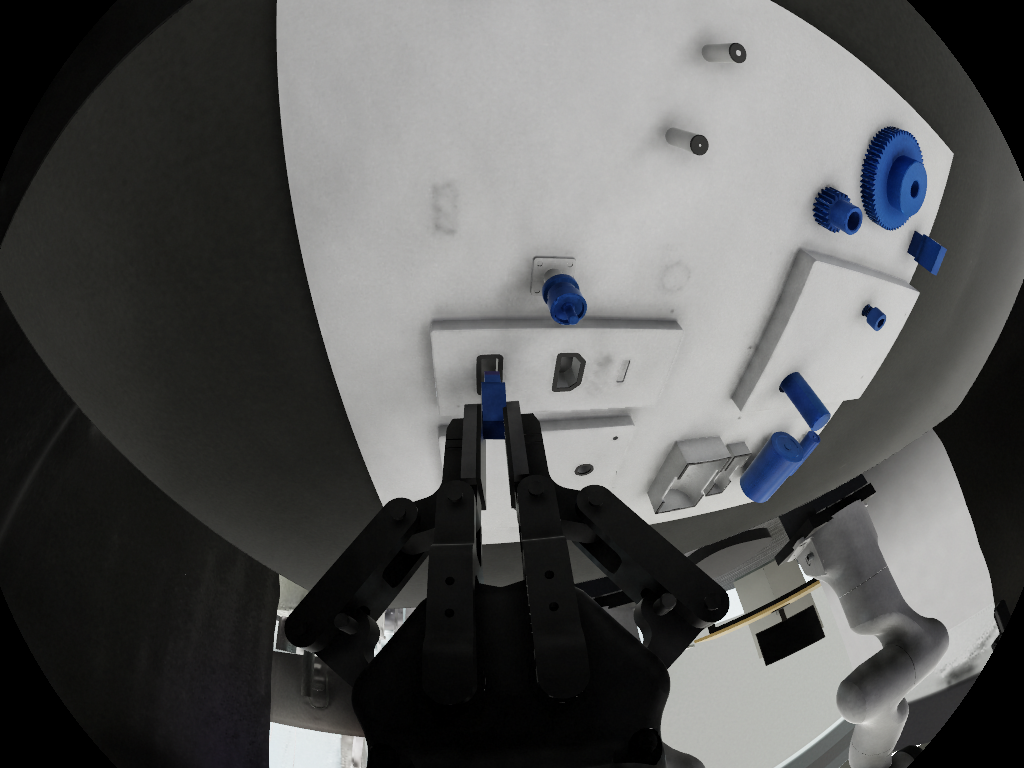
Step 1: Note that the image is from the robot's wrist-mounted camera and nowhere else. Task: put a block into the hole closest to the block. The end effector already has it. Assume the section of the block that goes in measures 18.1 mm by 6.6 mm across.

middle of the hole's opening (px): (489, 375)
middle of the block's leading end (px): (491, 388)
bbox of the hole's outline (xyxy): [481, 358, 498, 391]
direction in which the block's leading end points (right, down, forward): [-0.09, -0.59, 0.80]
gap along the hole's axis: 8.4 mm
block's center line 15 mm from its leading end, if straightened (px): (493, 412)
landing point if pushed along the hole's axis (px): (489, 375)

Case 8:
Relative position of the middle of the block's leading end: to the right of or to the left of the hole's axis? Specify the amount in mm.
0.1 mm right

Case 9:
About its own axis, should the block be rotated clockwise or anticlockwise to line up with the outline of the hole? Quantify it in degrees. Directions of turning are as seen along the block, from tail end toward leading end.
1 deg anticlockwise

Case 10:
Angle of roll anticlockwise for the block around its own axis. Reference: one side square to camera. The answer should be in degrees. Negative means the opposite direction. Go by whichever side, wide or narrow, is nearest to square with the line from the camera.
-5

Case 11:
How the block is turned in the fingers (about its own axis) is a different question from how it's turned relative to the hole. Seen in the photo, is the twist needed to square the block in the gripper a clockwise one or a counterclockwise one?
It's a counterclockwise twist.

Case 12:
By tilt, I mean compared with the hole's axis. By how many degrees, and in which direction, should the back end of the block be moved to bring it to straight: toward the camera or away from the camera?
6°, away from the camera

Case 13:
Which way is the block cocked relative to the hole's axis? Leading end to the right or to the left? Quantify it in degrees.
1 deg right
